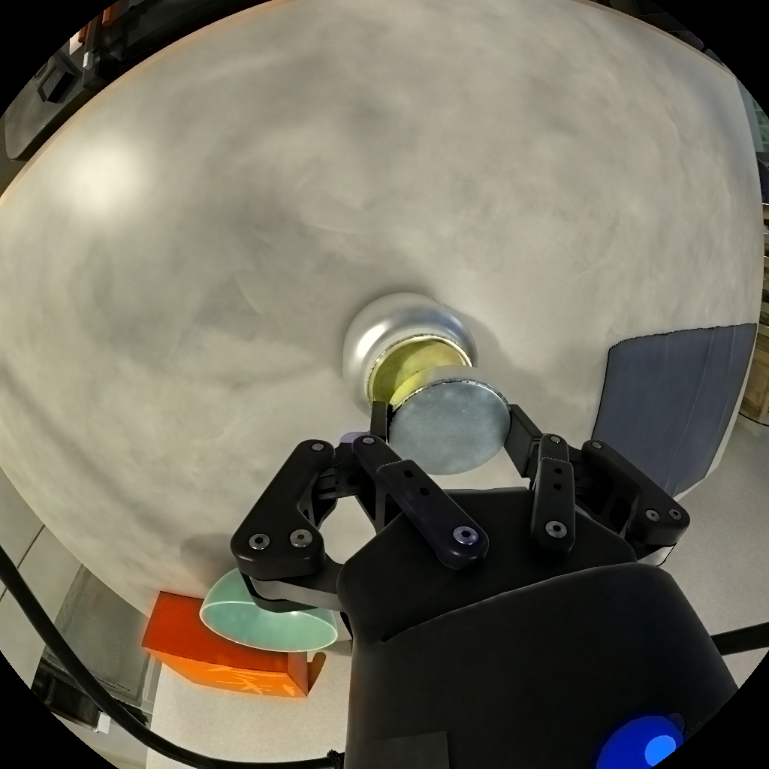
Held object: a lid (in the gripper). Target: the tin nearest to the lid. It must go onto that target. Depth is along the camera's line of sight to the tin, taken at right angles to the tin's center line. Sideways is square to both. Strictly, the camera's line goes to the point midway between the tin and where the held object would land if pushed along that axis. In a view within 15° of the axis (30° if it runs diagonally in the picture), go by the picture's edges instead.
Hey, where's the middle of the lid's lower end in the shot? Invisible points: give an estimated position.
[447, 417]
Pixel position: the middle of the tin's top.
[423, 388]
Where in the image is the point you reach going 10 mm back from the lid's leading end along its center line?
[450, 429]
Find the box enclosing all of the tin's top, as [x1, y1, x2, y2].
[366, 334, 476, 435]
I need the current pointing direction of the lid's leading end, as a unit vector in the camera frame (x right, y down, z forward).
[0.02, -0.54, 0.84]
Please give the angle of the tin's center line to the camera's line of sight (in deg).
30
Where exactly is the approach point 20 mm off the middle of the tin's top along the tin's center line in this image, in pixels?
[432, 407]
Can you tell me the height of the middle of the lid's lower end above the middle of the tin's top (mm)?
8.6
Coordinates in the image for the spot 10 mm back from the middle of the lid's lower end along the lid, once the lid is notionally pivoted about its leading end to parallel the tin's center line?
[453, 427]
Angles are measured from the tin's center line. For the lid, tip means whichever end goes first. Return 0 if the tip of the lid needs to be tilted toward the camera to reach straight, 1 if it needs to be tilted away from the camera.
1
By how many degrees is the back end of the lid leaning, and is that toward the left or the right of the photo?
11°, toward the left.
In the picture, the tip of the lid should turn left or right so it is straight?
left
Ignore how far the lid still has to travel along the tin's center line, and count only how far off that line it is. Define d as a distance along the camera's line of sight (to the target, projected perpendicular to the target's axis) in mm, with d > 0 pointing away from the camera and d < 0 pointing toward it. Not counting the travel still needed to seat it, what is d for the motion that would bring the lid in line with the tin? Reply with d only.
-17.1
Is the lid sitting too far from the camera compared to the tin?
Yes
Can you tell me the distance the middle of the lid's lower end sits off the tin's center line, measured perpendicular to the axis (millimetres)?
17.6
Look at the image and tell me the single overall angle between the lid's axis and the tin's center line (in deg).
11
